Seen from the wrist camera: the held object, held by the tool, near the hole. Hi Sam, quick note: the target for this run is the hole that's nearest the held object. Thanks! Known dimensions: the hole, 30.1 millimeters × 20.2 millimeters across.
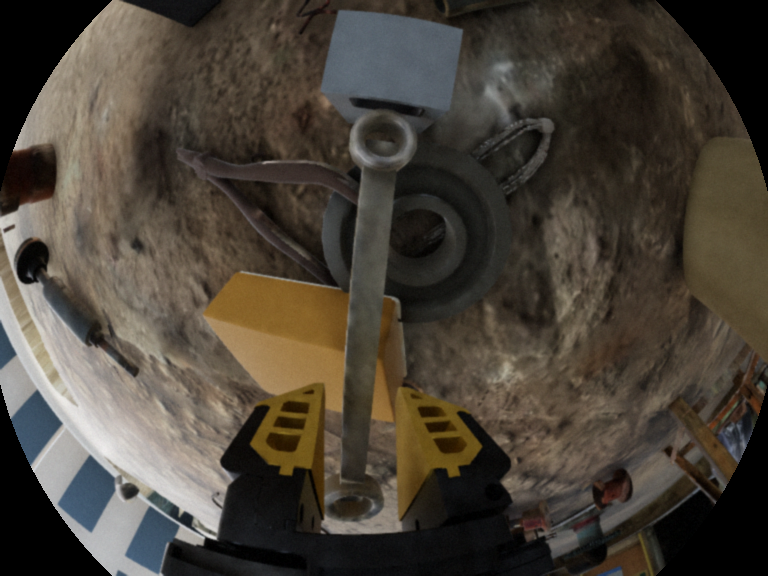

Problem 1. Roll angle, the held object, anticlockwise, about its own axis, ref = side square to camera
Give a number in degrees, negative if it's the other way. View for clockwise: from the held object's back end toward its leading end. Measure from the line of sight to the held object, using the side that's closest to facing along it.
-8

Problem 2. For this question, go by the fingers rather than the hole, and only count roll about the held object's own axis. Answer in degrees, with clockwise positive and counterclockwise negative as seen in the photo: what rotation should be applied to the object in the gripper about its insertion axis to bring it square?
-4°

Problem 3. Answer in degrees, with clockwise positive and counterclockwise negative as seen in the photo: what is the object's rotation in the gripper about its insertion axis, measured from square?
+4°

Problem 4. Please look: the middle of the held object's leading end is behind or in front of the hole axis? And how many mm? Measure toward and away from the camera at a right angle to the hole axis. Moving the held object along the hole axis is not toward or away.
Can't tell exactly from this view: somewhere between 5.0 mm in front and 5.0 mm behind. I'd look again from closer, or from another side.

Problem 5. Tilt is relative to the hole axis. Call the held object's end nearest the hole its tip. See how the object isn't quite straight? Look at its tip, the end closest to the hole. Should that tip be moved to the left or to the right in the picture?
Right

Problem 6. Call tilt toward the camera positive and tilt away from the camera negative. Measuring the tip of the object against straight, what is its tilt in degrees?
-17°

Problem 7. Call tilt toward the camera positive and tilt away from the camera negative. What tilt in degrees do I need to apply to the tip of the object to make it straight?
+17°

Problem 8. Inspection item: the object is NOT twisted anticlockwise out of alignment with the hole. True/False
True

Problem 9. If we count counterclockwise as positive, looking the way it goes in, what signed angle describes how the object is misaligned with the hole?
-8°
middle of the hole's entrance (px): (387, 107)
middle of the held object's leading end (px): (384, 115)
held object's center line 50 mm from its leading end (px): (374, 224)
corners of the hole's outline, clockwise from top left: (351, 97), (423, 108), (417, 116), (356, 107)
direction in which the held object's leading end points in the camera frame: [0.08, -0.99, -0.15]
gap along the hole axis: 4.6 mm
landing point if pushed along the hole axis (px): (386, 105)
